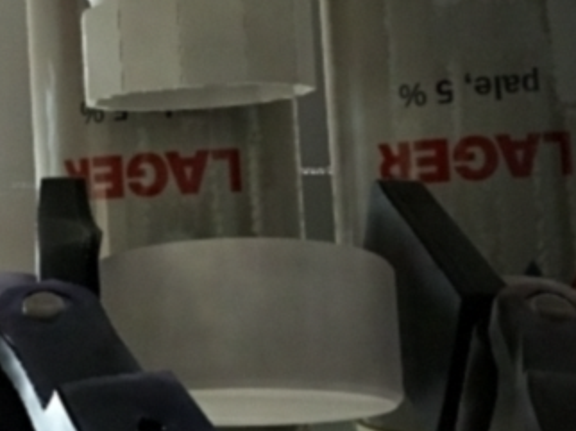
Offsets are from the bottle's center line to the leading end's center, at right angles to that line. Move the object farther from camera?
Yes
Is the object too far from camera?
No
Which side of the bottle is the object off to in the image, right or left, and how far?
Right, 4 mm
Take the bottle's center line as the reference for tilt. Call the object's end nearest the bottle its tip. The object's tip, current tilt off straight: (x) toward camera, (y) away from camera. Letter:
y
